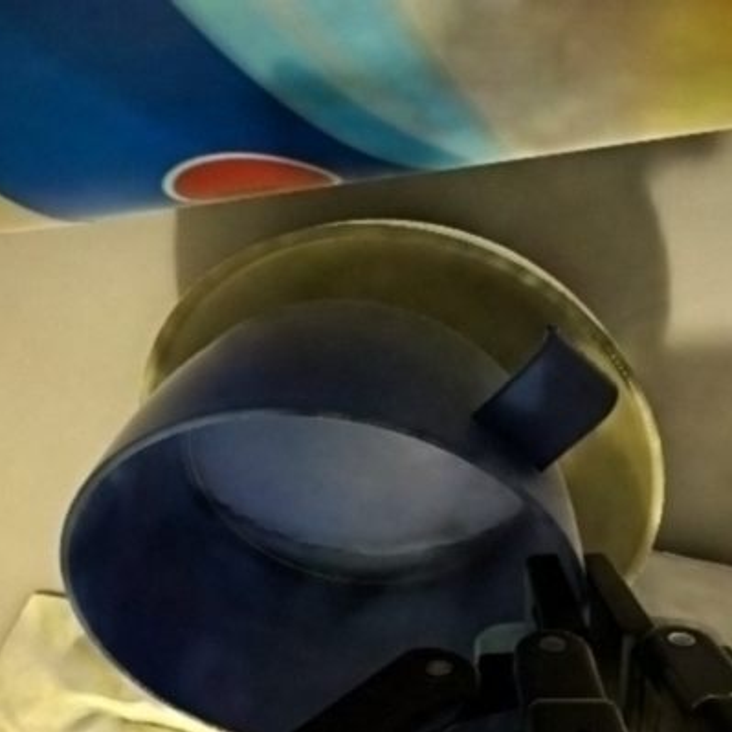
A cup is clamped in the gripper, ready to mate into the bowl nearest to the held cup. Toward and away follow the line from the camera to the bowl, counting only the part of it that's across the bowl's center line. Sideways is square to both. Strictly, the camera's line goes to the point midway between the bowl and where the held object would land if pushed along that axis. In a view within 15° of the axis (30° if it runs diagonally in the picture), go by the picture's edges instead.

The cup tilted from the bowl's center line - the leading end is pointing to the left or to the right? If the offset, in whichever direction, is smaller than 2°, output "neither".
Left
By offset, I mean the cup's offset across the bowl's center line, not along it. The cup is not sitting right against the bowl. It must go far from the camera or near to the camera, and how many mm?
Far from the camera, by 10 mm.
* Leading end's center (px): [359, 462]
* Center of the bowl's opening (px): [391, 491]
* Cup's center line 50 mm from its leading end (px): [328, 611]
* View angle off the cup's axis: 39.0°
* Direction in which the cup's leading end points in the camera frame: [0.05, -0.68, 0.73]
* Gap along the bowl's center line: 7 mm
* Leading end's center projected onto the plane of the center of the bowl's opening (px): [366, 447]
